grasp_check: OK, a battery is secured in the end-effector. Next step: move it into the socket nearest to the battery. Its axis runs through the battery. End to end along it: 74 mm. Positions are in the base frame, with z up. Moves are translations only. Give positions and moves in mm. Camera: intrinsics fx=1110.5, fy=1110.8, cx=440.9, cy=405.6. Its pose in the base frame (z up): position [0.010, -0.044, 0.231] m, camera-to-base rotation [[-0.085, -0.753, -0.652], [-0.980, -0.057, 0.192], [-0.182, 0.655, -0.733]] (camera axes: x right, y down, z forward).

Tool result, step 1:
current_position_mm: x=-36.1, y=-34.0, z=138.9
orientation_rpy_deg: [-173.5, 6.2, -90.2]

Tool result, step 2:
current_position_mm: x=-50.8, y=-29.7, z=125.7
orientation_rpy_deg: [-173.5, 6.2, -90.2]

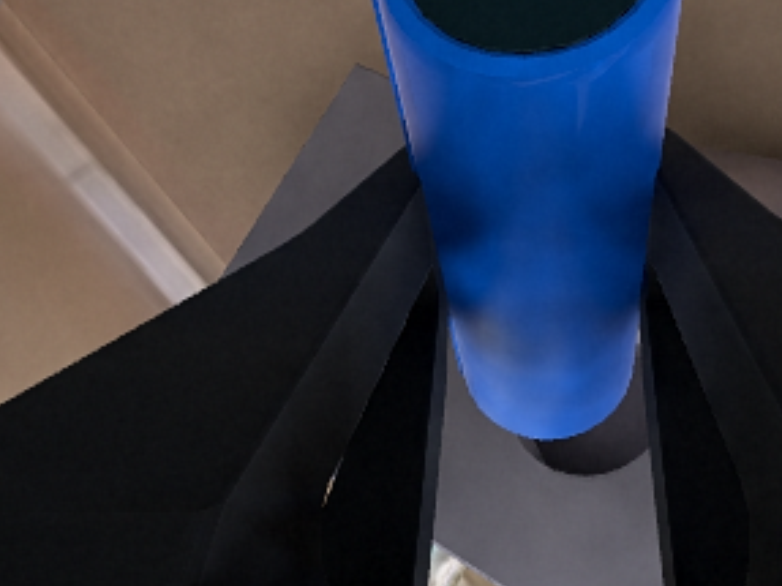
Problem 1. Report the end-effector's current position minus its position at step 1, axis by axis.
x=-14.7, y=4.3, z=-13.2
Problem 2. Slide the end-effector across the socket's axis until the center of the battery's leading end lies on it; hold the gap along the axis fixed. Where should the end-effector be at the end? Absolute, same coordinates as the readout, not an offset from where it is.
x=-48.3, y=-28.2, z=121.7
